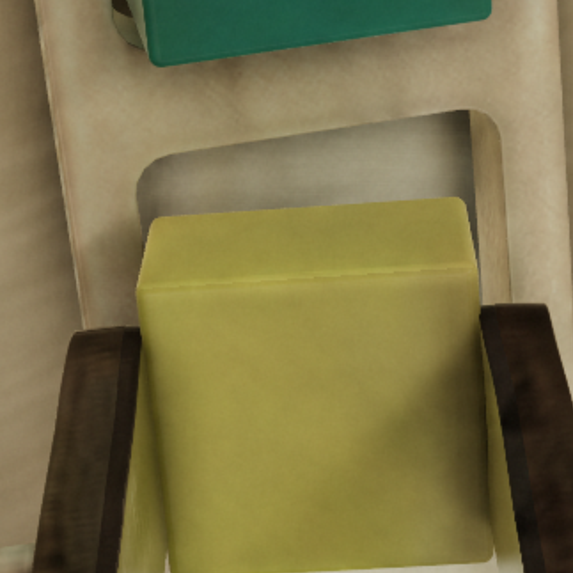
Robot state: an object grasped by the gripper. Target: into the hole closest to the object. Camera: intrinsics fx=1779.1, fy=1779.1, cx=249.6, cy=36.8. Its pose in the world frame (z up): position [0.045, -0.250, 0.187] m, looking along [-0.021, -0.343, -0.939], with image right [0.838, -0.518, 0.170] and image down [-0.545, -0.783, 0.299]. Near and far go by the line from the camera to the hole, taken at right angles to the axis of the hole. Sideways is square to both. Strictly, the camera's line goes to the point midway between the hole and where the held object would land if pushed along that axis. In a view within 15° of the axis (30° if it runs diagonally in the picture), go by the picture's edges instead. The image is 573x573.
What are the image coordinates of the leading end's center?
[319, 346]

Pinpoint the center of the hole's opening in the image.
[334, 297]

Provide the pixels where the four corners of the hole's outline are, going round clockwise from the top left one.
[131, 160], [500, 102], [519, 421], [174, 484]

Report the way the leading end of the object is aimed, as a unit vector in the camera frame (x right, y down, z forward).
[0.04, -0.31, 0.95]

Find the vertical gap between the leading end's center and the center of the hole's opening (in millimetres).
10.2

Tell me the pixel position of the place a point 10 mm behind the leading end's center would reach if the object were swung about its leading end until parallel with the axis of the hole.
[340, 393]

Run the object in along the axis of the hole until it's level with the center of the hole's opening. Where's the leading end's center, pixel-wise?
[299, 302]

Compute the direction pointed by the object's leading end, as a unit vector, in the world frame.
[0.18, -0.10, -0.98]

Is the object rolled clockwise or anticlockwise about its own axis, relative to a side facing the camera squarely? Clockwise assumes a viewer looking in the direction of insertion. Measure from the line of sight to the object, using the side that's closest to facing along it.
anticlockwise

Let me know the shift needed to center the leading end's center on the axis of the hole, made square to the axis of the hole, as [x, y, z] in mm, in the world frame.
[3.5, -1.7, 0.0]

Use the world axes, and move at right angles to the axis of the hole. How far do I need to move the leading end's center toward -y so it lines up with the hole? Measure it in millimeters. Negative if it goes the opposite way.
1.7

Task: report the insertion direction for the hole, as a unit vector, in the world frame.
[0.00, 0.00, -1.00]

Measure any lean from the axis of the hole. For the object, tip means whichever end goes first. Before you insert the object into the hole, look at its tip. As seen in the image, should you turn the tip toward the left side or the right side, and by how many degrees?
The left side, 11 degrees

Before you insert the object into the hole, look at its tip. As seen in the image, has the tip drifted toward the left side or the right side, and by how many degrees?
The right side, 11 degrees
